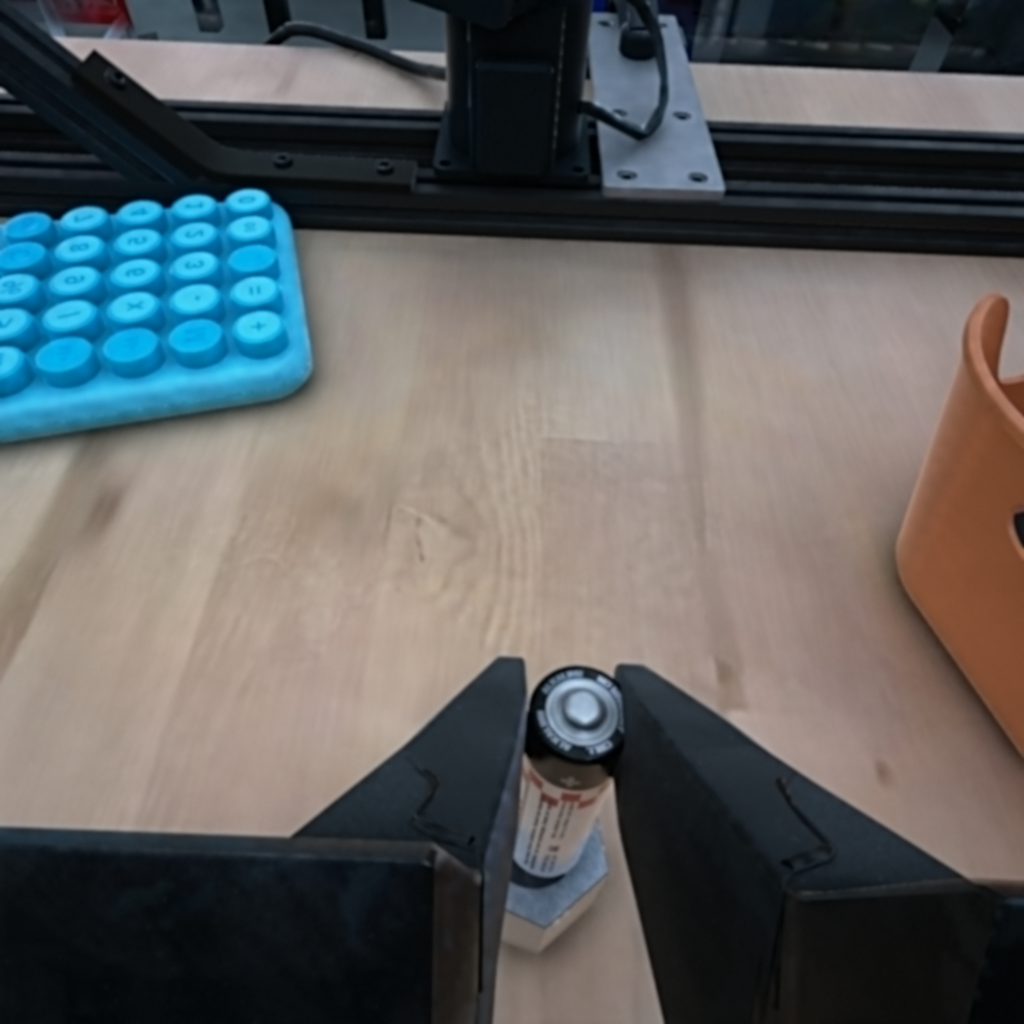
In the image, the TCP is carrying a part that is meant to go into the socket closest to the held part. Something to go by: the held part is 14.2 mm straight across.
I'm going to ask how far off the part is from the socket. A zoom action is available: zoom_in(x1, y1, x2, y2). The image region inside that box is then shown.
zoom_in(400, 660, 640, 900)
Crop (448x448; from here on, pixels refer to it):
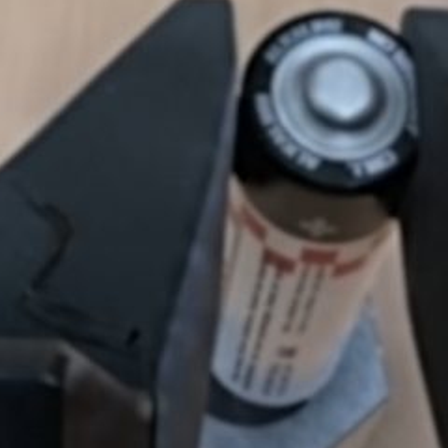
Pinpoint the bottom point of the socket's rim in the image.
[250, 427]
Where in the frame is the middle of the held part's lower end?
[271, 328]
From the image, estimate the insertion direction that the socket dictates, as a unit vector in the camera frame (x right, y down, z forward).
[-0.03, 0.61, 0.79]
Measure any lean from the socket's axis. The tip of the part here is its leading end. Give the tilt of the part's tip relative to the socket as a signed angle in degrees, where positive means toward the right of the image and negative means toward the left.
-2°
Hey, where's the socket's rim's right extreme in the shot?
[332, 335]
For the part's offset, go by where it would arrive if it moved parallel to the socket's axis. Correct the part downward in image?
No
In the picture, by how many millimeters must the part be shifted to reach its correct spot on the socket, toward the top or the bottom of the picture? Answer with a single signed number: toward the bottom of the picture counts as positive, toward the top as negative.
-1 mm
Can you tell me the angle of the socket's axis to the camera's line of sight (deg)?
14°
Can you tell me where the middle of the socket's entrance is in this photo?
[248, 334]
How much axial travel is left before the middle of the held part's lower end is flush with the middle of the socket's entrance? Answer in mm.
Unclear when looking along the axis: probably 0 to 14 mm. A look from the side would settle it.
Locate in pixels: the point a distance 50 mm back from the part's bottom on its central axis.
[342, 87]
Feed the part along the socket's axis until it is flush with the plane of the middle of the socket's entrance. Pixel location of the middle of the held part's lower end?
[268, 341]
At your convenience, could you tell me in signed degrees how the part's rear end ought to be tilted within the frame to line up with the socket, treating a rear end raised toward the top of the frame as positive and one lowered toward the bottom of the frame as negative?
-4°
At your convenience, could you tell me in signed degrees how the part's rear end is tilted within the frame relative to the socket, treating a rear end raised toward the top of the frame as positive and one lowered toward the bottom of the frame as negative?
+4°
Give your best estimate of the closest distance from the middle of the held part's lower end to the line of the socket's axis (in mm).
2 mm
